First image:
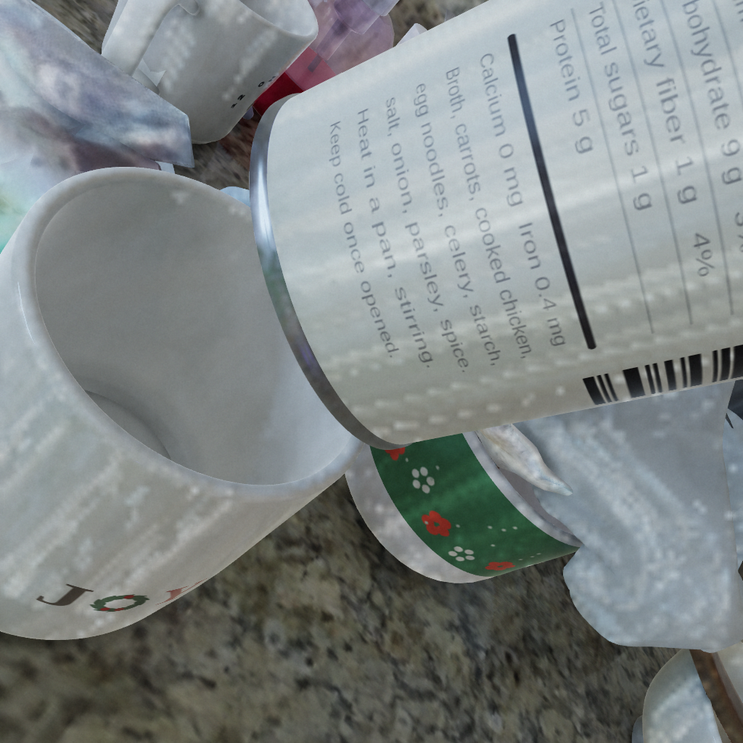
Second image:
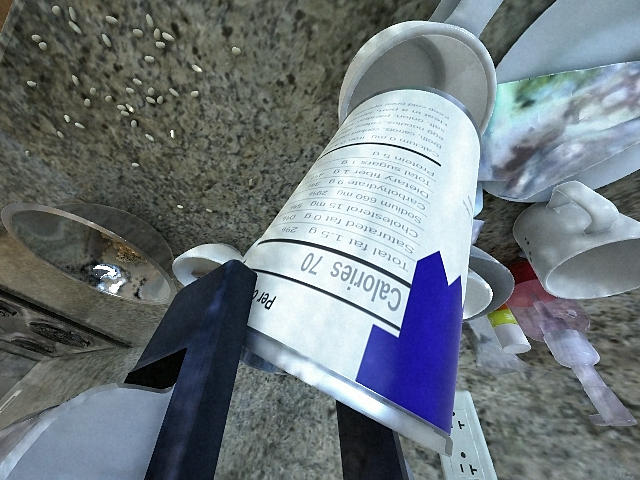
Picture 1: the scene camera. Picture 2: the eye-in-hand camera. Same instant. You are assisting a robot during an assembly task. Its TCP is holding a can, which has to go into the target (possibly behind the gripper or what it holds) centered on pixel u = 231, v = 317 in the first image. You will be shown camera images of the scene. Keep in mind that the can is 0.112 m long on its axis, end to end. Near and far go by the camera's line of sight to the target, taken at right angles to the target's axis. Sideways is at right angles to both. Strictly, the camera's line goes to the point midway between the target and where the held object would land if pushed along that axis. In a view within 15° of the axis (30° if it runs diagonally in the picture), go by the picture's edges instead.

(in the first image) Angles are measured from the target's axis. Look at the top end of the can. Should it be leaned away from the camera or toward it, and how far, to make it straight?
Toward the camera, 3.6 degrees
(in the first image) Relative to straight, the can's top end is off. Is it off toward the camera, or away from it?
away
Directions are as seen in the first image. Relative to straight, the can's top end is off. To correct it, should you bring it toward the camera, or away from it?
toward
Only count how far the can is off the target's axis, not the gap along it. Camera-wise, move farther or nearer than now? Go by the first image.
Nearer
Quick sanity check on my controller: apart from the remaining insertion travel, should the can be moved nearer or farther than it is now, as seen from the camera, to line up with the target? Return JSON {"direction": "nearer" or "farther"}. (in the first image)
{"direction": "nearer"}
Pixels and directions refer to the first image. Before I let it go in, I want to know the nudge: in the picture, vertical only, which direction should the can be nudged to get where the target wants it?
Up
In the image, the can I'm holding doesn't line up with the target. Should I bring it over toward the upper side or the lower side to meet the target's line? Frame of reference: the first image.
upper
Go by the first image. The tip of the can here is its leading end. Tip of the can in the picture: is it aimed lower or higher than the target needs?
higher
